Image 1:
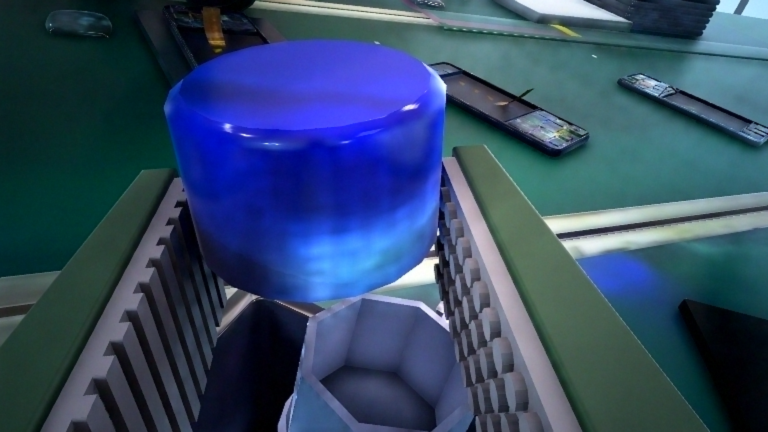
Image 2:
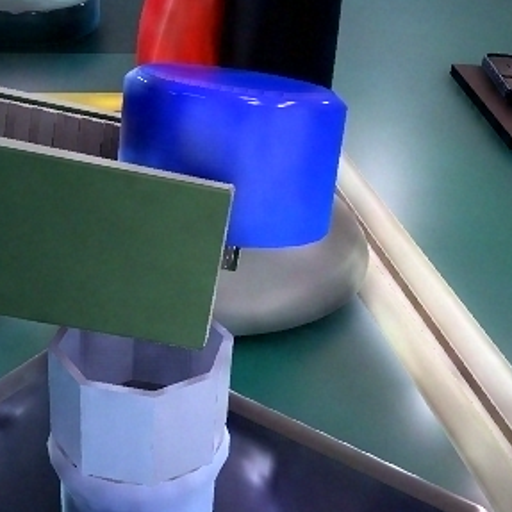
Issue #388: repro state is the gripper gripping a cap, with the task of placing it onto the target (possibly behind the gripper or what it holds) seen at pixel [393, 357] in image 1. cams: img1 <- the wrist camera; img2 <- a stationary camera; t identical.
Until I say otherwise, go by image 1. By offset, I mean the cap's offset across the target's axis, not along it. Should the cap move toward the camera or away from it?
toward

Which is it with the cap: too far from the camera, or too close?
Too far from the camera, 7 mm.

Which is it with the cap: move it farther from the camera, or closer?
Move it closer to the camera, 7 mm.

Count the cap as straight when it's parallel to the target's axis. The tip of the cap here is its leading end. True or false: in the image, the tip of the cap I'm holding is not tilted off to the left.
True

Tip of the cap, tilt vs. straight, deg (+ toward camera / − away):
-2°

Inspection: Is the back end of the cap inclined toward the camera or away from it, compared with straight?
The back end is inclined 2° toward the camera.

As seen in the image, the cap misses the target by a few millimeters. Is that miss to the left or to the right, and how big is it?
To the left, 16 mm
